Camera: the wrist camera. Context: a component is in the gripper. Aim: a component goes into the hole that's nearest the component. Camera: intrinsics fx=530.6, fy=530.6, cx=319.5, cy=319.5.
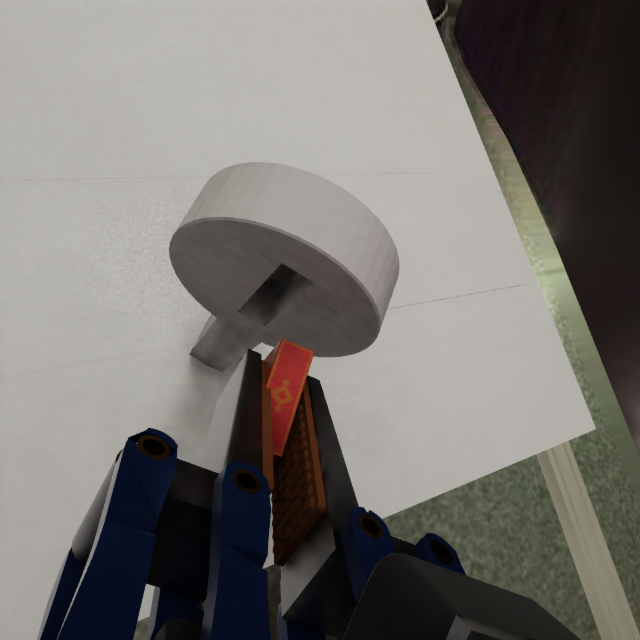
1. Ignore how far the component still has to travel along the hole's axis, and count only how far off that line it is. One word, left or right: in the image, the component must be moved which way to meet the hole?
left
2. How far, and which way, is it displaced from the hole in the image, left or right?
11 mm right
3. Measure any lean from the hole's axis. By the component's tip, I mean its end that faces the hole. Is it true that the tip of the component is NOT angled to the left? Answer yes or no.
no
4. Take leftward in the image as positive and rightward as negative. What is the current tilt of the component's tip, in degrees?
4.6°
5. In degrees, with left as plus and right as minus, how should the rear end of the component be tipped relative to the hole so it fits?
+4.6°
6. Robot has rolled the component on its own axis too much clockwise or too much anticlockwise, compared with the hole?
anticlockwise
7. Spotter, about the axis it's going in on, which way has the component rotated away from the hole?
Counterclockwise
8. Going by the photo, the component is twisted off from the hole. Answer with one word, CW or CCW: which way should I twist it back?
CW
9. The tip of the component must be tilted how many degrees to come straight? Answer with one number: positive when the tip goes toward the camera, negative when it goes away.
-2.6°
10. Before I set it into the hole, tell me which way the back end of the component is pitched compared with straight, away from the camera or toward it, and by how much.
Away from the camera by 2.6°
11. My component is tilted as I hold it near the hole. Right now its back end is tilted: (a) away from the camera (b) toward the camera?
a
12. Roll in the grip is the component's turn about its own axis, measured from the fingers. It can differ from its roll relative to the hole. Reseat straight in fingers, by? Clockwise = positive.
+7.7°
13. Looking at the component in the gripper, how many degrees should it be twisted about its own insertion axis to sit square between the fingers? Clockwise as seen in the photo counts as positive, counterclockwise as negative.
7.7°
